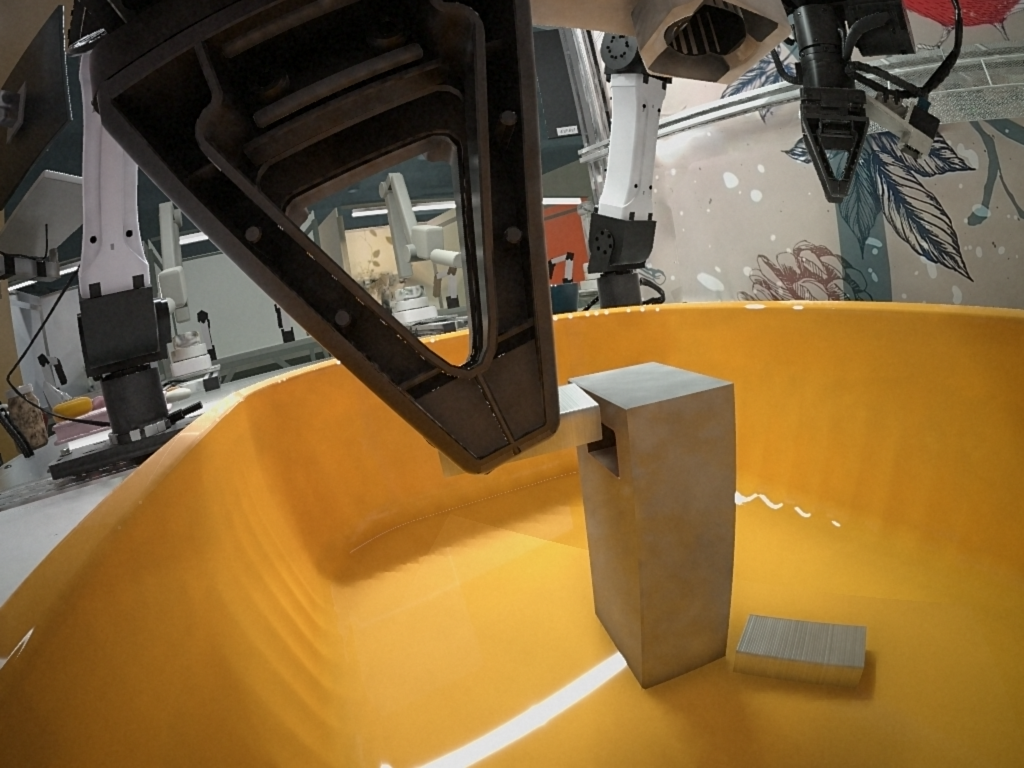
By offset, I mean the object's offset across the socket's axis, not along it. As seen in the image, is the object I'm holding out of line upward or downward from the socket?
upward
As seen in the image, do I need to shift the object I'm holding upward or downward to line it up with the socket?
downward
